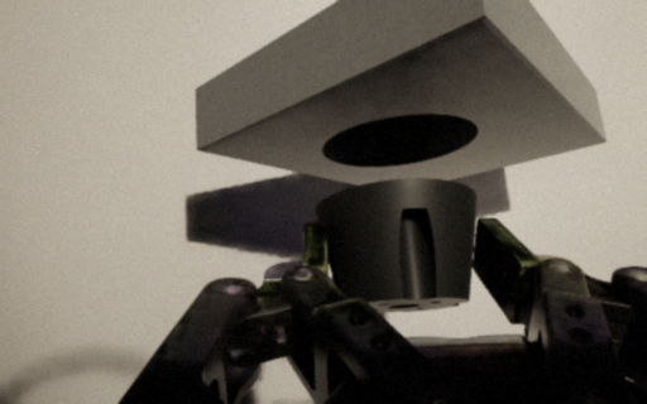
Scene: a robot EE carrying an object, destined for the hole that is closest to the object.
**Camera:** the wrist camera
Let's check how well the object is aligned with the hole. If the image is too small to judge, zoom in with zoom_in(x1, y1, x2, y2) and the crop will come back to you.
zoom_in(230, 0, 590, 360)
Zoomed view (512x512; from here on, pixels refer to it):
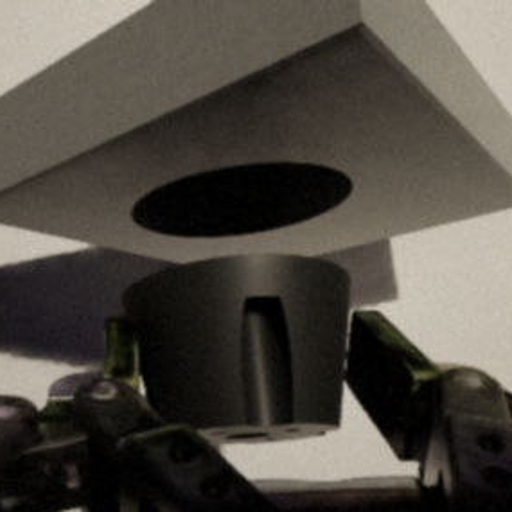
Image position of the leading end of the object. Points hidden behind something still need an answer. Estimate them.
(233, 297)
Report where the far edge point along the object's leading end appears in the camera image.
(237, 326)
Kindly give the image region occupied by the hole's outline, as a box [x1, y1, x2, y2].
[131, 162, 352, 237]
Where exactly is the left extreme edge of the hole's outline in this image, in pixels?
(133, 220)
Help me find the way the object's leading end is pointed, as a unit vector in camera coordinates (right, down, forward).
[-0.05, -0.94, 0.33]
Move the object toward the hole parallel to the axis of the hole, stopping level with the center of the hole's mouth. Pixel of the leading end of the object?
(222, 198)
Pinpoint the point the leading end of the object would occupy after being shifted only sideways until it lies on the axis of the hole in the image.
(250, 300)
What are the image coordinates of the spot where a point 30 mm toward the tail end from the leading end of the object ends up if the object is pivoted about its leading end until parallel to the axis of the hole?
(245, 406)
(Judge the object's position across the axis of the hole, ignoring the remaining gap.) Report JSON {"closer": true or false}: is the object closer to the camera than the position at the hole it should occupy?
{"closer": true}
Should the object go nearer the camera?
No
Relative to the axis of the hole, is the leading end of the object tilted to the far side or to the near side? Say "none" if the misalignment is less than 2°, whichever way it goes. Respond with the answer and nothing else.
far side
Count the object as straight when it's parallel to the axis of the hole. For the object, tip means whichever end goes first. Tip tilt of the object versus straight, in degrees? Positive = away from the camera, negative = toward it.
+8°
